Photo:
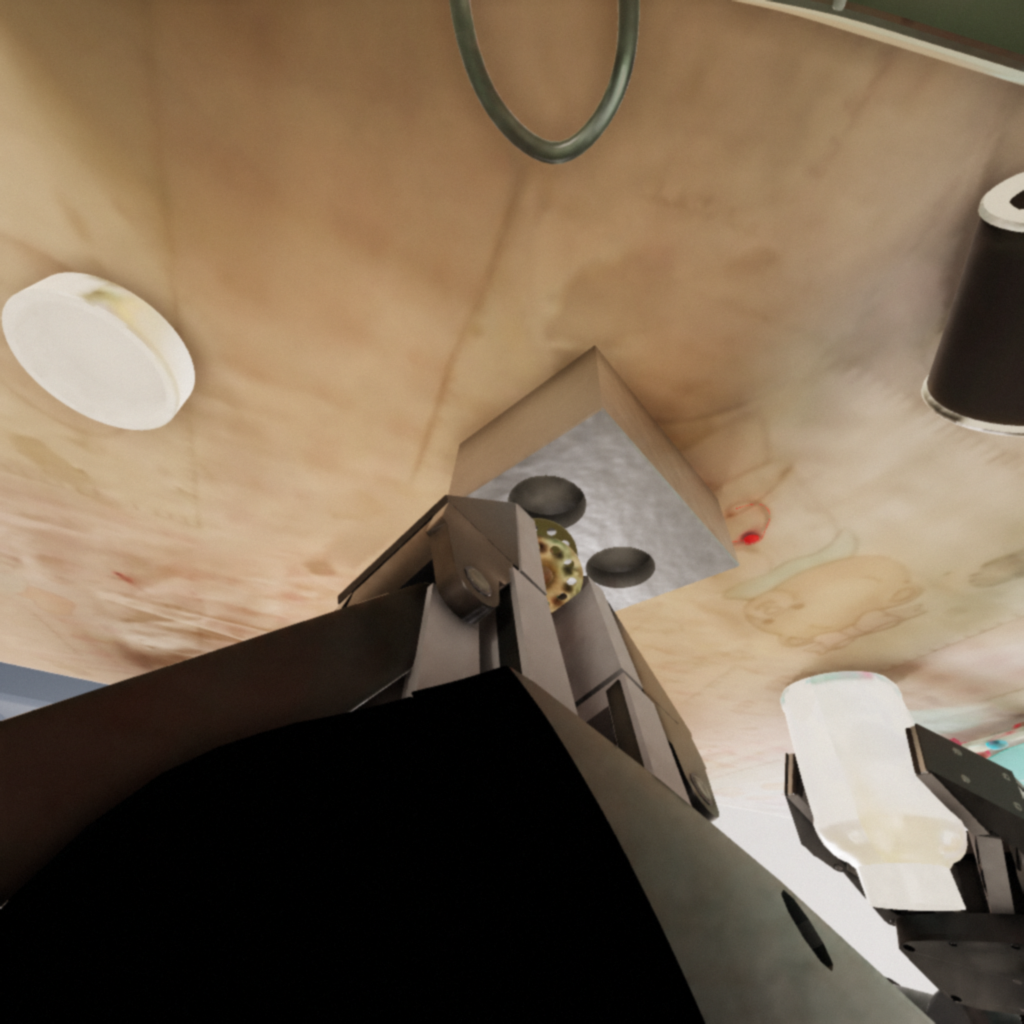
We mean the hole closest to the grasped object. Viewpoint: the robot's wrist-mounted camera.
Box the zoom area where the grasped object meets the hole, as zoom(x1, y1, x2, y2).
zoom(440, 420, 640, 620)
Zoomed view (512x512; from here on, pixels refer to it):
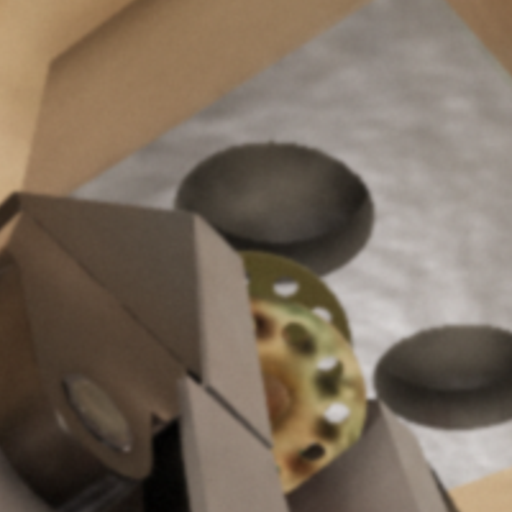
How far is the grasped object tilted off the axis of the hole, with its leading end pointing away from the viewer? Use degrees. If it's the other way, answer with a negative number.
25
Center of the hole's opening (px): [273, 217]
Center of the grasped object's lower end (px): [250, 345]
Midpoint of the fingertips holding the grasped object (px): [205, 422]
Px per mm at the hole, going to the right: 9.1
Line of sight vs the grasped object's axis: 27 degrees
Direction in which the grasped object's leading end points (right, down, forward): [0.05, -0.36, 0.93]
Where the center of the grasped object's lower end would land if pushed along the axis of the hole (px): [255, 216]
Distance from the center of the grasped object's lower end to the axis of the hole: 2.0 mm
